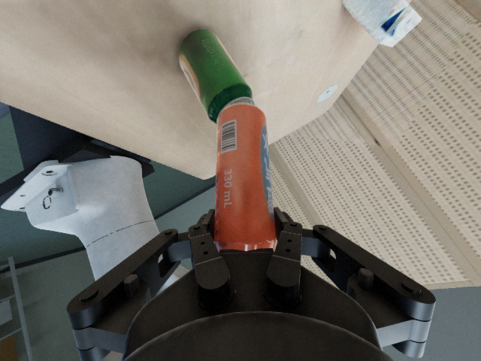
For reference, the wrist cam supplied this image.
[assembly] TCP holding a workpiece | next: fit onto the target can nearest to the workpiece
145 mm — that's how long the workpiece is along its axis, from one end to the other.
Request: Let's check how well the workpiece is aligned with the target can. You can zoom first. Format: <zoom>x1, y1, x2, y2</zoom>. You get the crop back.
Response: <zoom>90, 0, 390, 300</zoom>
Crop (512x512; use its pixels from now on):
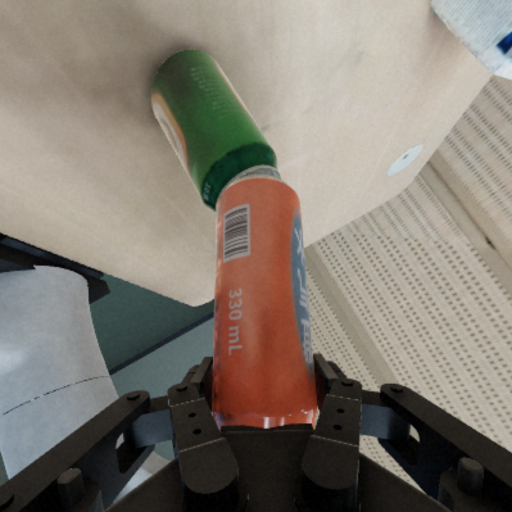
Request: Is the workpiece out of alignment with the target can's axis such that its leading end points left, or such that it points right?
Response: right
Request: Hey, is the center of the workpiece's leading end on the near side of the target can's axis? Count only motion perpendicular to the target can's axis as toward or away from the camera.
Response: yes
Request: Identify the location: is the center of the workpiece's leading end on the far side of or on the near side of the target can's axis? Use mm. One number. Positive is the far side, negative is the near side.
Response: -16
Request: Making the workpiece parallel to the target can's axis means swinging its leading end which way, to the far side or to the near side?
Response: near side
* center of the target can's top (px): [249, 198]
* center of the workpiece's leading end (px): [258, 200]
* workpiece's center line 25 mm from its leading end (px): [259, 232]
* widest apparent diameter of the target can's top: 74 px
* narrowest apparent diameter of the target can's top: 41 px
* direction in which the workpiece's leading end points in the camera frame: [-0.02, -0.96, 0.27]
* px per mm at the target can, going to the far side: 0.7
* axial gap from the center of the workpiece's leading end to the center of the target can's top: 15 mm
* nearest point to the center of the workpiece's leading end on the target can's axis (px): [259, 213]
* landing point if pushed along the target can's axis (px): [248, 184]
